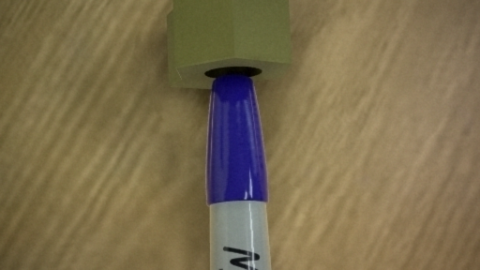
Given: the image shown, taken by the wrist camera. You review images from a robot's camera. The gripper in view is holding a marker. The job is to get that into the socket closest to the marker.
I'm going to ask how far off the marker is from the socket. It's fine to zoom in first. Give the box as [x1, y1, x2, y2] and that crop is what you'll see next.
[100, 0, 370, 270]
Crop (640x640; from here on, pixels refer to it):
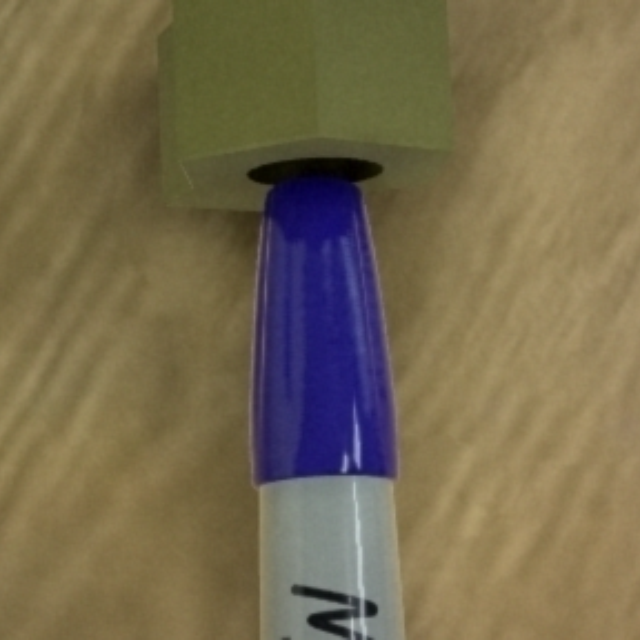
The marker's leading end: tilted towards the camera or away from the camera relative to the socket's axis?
away
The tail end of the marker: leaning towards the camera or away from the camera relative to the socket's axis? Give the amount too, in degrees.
12° towards
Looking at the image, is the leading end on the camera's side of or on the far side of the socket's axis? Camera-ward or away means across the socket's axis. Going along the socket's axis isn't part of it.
far side
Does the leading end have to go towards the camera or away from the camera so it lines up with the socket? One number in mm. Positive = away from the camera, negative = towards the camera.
-4
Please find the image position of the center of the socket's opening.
(315, 173)
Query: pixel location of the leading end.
(314, 196)
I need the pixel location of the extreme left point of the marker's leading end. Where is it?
(263, 198)
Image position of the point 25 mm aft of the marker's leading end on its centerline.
(320, 353)
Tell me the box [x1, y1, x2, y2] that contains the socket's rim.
[246, 157, 383, 187]
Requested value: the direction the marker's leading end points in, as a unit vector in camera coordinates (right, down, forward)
[-0.04, -0.96, 0.28]
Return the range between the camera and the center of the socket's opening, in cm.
16.1 cm
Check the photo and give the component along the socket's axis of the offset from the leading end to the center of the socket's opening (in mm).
3
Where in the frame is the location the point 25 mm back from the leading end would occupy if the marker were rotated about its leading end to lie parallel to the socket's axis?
(321, 358)
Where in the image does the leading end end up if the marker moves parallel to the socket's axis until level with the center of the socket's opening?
(313, 178)
